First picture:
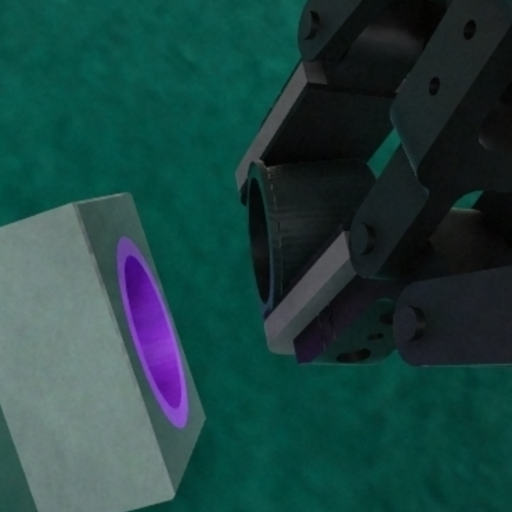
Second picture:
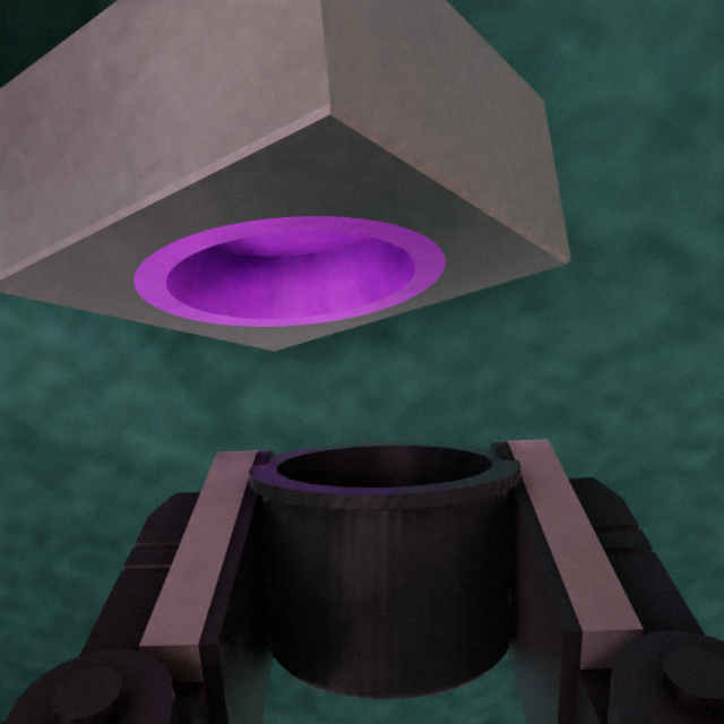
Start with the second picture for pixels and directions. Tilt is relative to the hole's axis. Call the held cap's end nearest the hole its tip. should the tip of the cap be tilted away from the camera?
yes
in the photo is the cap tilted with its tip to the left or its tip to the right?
right
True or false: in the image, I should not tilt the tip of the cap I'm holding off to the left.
False
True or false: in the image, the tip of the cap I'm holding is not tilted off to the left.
True
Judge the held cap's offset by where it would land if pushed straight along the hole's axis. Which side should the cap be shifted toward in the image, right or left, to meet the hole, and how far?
Left, 9 mm
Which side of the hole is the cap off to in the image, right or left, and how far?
Right, 9 mm
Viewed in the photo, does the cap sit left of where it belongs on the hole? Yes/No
No
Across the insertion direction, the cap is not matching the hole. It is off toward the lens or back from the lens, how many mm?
Toward the lens, 6 mm.
